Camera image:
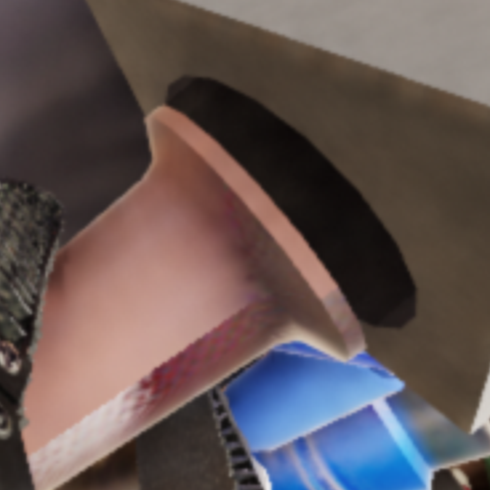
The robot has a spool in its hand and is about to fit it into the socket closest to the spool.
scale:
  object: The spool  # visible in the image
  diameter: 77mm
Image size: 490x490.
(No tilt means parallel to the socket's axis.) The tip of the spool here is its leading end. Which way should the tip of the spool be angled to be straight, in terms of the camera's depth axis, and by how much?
Away from the camera, 6°
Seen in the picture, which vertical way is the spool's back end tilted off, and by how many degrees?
Up, 4°
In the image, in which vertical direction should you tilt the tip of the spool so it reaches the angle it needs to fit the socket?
Up
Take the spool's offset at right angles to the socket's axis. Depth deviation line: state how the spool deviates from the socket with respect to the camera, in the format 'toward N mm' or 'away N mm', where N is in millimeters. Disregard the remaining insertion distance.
away 5.7 mm
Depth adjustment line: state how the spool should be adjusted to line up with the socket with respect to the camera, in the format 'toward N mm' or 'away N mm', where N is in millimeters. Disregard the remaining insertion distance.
toward 5.7 mm
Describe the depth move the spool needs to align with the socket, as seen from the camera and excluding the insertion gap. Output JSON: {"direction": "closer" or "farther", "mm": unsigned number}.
{"direction": "closer", "mm": 5.7}
